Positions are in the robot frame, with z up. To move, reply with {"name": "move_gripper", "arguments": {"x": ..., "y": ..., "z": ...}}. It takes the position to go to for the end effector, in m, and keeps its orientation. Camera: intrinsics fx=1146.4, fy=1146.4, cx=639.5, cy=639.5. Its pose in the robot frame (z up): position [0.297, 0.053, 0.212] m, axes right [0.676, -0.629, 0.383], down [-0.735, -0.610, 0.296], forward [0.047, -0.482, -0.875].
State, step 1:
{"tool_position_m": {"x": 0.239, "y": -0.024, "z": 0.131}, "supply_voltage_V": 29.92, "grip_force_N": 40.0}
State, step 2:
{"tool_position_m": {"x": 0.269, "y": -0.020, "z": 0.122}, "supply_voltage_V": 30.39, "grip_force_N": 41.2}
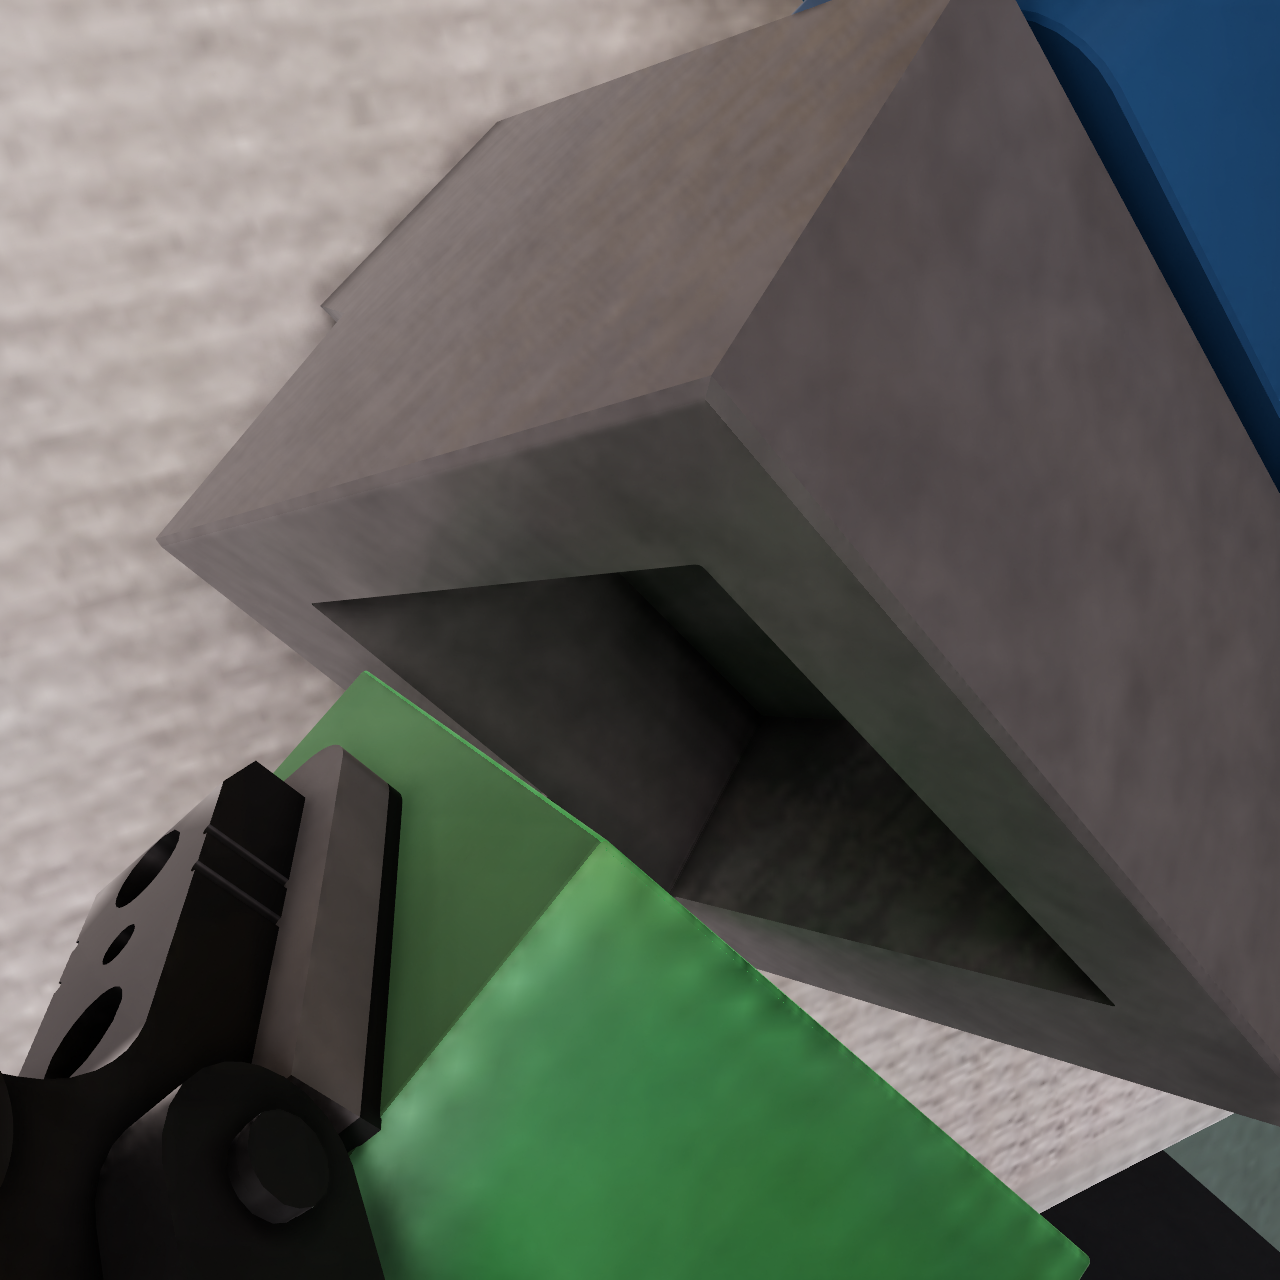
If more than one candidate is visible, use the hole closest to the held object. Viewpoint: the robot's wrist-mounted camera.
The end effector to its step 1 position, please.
{"name": "move_gripper", "arguments": {"x": 0.239, "y": -0.024, "z": 0.131}}
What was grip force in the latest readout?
41.2 N
